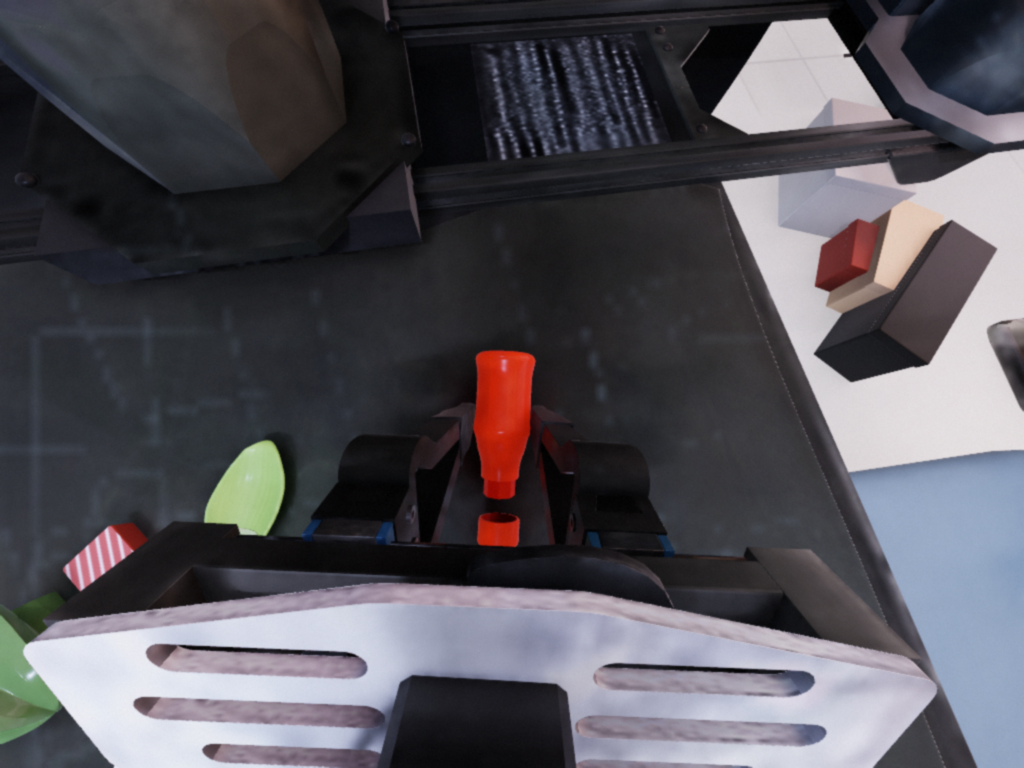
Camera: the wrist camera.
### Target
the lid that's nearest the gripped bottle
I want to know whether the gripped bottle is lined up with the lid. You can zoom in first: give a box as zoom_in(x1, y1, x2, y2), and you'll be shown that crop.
zoom_in(420, 360, 610, 550)
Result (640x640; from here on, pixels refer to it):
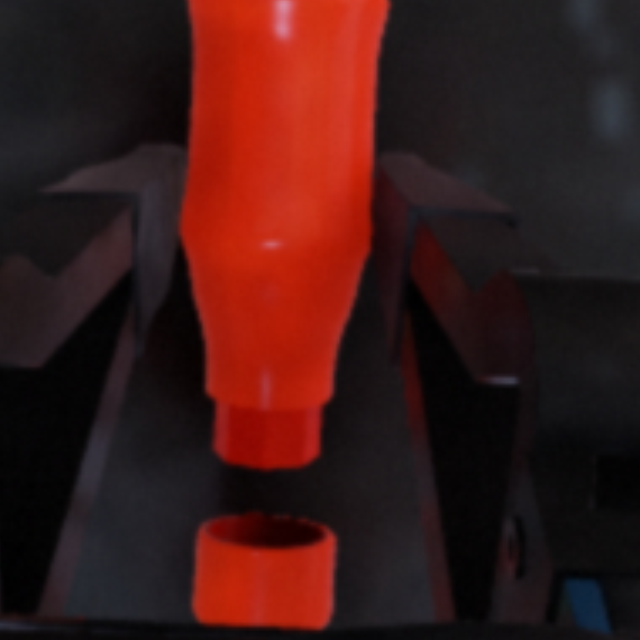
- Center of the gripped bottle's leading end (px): [266, 452]
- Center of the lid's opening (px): [266, 531]
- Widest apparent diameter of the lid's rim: 116 px
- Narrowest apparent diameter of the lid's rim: 31 px
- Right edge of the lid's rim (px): [325, 534]
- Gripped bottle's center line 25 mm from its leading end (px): [274, 286]
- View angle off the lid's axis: 76°
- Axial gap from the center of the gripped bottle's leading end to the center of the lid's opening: 10.9 mm
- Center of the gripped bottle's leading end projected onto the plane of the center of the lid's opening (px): [262, 528]
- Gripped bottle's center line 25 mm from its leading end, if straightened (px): [276, 283]
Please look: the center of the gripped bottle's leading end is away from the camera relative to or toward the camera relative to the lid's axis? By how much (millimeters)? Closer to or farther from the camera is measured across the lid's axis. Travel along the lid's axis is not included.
Away, 1.5 mm
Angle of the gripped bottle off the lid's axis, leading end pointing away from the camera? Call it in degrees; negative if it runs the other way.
7
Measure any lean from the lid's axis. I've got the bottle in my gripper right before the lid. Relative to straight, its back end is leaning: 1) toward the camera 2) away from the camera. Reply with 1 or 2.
1
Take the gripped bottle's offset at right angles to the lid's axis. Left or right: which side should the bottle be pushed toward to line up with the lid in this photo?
right
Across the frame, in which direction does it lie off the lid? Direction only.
left
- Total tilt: 7°
